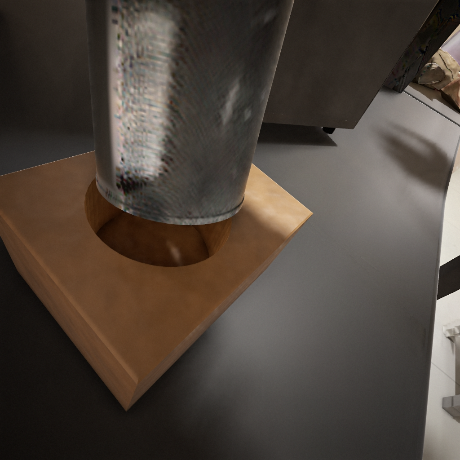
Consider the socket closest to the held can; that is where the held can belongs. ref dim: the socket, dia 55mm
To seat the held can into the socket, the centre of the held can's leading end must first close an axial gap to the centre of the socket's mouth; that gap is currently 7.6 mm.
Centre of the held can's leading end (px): (174, 186)
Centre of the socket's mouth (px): (164, 205)
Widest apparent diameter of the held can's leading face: 148 px
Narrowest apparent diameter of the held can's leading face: 64 px
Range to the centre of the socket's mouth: 10.7 cm
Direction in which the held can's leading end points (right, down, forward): [-0.22, 0.82, 0.53]
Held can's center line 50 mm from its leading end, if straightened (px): (210, 36)
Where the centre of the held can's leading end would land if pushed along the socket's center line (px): (170, 200)

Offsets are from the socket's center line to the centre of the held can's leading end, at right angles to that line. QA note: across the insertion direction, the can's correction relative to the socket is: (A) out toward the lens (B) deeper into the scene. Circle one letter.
A

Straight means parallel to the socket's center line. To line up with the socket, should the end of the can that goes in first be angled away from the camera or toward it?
away

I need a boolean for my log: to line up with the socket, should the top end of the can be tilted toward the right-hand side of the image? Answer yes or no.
yes

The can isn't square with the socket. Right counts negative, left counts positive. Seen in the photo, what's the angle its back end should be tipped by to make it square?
-5.8°
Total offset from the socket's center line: 4 mm
